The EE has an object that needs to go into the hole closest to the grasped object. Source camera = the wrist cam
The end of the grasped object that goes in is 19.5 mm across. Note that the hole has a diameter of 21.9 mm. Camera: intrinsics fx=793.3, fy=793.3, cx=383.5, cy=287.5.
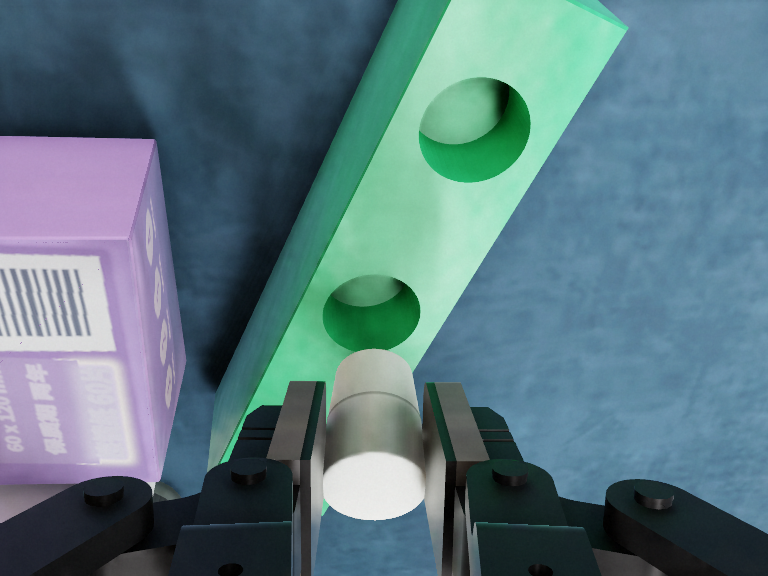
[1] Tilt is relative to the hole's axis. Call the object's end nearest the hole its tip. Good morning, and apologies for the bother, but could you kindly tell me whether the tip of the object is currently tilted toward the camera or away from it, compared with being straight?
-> Toward

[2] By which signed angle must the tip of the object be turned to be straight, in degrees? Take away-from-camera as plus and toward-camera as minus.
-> +2°

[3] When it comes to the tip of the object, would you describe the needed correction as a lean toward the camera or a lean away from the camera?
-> Away

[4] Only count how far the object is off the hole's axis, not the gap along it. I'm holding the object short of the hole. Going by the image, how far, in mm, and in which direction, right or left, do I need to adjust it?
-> 1.4 mm, right

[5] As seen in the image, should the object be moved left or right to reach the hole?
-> Right

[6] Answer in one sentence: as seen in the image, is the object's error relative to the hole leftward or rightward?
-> Its error is leftward.

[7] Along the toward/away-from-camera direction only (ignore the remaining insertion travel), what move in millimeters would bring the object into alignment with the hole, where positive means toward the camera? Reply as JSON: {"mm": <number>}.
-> {"mm": 8.0}

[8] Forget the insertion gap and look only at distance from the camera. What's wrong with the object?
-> Too far from the camera.

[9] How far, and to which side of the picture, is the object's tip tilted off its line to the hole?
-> 5° to the right

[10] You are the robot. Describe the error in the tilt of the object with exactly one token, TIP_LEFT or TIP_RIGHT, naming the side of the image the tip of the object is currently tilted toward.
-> TIP_RIGHT
